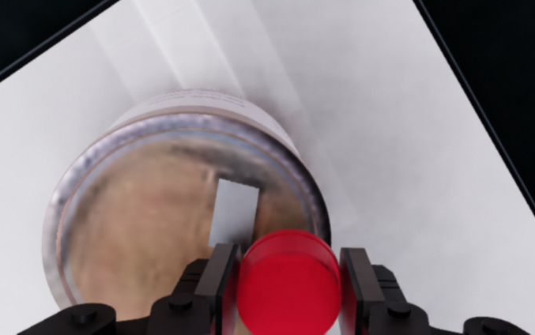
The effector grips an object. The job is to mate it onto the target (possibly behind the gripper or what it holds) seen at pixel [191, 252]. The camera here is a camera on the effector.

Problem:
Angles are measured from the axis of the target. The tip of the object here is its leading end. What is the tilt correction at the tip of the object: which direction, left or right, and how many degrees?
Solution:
Left, 8°
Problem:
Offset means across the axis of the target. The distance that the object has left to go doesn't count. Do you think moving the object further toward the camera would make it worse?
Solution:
No
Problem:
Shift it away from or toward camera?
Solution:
Toward
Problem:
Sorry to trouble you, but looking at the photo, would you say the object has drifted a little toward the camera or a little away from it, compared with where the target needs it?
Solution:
away
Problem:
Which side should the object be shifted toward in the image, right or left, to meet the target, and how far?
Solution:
Left, 28.5 mm
